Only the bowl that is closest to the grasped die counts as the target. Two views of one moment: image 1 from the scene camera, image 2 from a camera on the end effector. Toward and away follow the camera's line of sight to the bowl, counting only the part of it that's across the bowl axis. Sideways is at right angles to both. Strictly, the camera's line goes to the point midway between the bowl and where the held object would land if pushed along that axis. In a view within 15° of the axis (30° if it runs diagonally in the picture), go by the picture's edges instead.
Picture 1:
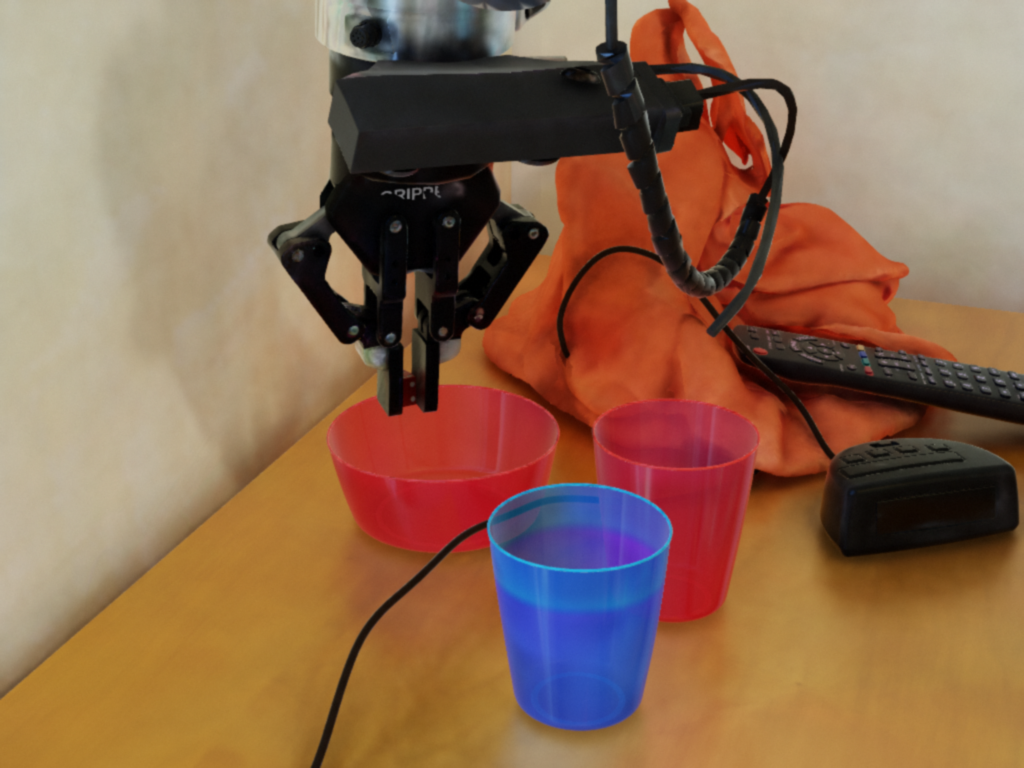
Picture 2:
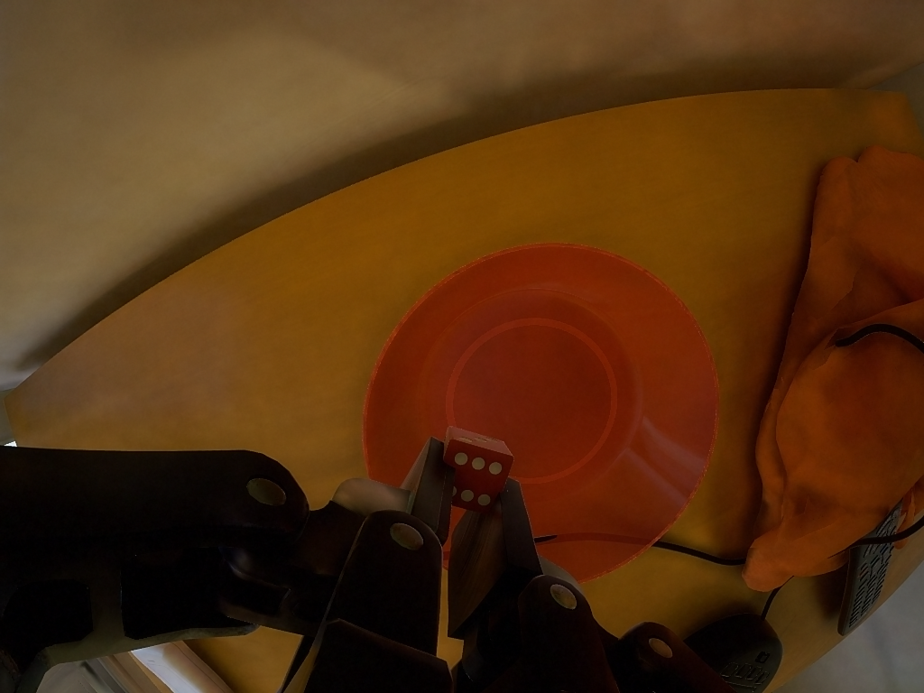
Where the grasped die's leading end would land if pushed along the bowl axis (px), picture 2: (466, 430)
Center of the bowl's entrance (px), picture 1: (442, 432)

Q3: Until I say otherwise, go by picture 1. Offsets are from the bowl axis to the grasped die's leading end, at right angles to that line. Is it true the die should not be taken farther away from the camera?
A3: No
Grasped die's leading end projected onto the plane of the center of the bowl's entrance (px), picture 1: (401, 448)

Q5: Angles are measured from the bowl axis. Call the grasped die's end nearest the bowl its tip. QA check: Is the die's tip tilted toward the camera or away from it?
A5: The tip is tilted 6° toward the camera.

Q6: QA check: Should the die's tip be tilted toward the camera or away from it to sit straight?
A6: The tip should be tilted 6° away from the camera.
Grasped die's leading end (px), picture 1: (400, 403)
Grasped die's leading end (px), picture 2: (467, 460)

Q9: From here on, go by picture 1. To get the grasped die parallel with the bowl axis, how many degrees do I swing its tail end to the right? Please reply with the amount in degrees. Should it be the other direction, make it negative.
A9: 1
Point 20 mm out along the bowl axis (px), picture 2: (572, 460)
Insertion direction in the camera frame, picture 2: [0.00, -0.10, 1.00]
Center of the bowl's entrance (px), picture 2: (556, 437)
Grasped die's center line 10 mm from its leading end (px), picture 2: (471, 473)
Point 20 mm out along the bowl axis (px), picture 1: (442, 396)

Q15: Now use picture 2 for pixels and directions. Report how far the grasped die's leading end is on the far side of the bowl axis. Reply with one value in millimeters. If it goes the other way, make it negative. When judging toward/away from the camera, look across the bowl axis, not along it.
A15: -13.2

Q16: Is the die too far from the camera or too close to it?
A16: Too close to the camera, by 13.2 mm.
